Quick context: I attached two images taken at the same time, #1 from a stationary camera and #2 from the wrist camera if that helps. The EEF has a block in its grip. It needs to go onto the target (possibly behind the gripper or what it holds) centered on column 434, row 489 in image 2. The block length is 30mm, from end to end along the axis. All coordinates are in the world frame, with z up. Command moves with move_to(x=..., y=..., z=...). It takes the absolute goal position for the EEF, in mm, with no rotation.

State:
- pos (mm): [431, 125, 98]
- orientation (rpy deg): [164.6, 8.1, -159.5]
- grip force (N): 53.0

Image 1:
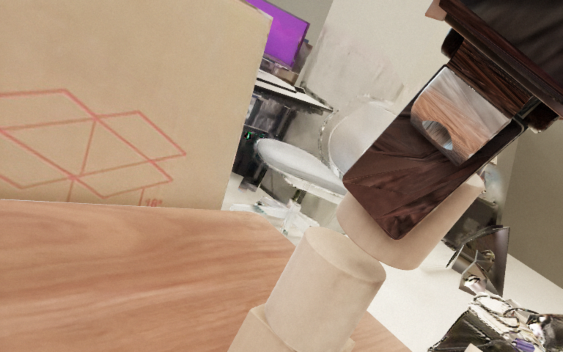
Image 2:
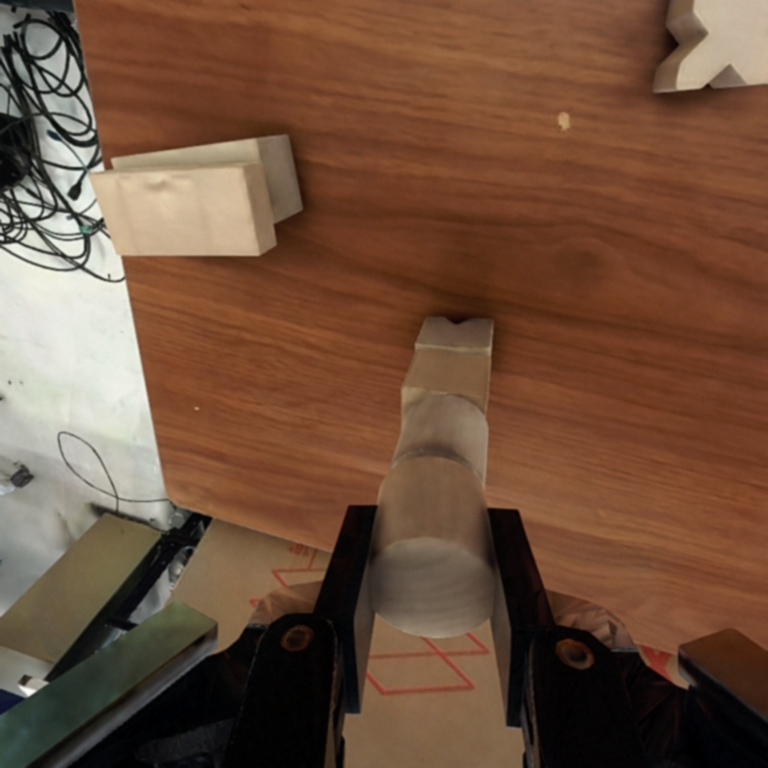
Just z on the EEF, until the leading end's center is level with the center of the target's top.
move_to(x=431, y=125, z=88)
